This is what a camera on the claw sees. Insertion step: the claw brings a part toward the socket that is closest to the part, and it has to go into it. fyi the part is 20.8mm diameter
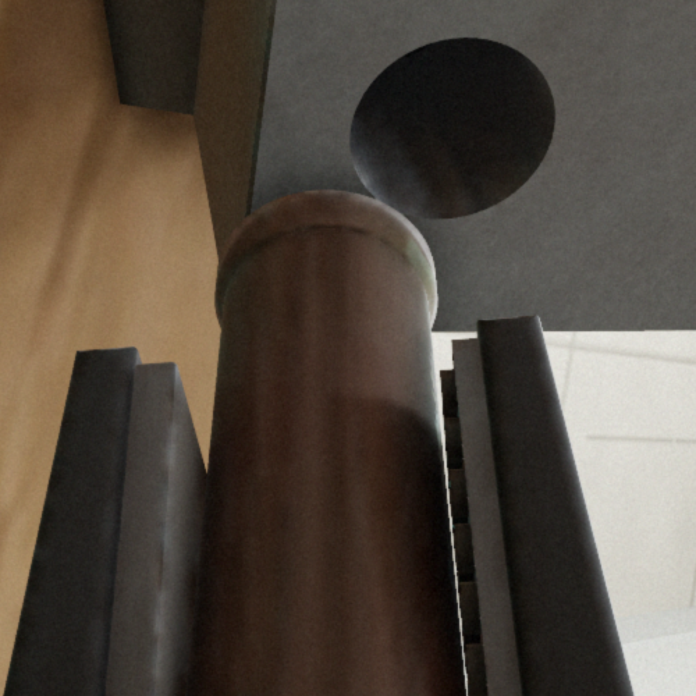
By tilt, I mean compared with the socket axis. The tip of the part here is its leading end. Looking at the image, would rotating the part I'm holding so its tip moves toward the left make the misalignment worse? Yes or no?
No

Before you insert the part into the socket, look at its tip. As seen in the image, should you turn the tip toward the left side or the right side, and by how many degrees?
The left side, 10 degrees

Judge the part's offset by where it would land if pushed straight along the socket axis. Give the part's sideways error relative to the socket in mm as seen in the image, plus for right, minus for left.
-17 mm

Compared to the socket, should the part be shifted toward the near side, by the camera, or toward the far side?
Toward the near side, 1 mm.

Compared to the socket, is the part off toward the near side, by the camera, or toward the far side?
Toward the far side, 1 mm.

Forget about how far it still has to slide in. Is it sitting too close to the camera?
No
